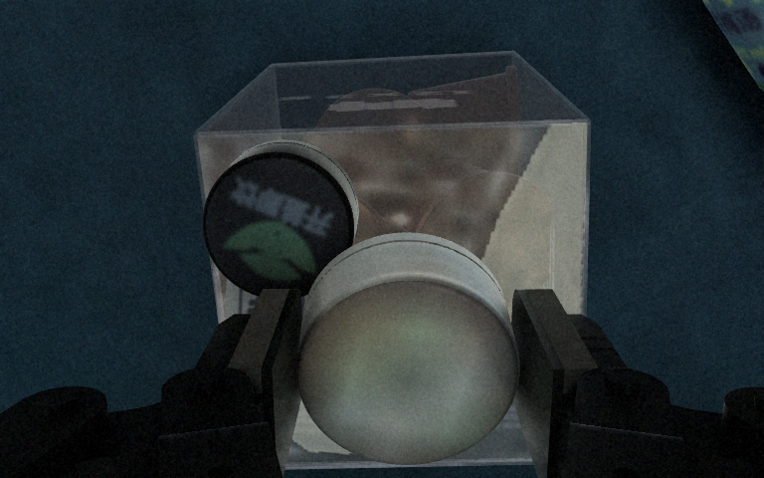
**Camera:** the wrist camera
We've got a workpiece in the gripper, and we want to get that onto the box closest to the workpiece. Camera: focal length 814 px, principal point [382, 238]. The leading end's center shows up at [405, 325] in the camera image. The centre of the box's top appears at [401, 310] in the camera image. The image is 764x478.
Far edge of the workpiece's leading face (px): [407, 409]
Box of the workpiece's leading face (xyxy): [303, 232, 506, 409]
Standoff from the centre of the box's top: 0.0147 m
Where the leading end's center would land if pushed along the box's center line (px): [404, 295]
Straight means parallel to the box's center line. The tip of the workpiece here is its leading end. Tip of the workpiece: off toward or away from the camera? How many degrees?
Toward, 5°
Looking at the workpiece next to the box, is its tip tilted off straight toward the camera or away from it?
Its tip is tilted off toward the camera.
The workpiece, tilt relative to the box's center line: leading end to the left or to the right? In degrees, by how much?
1° left
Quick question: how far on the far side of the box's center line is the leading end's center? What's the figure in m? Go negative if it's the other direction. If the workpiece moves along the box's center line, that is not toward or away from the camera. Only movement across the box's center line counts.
-0.0035
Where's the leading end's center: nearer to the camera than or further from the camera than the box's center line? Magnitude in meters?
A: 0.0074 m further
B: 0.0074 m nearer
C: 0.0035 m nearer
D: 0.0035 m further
C
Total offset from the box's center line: 0.0036 m
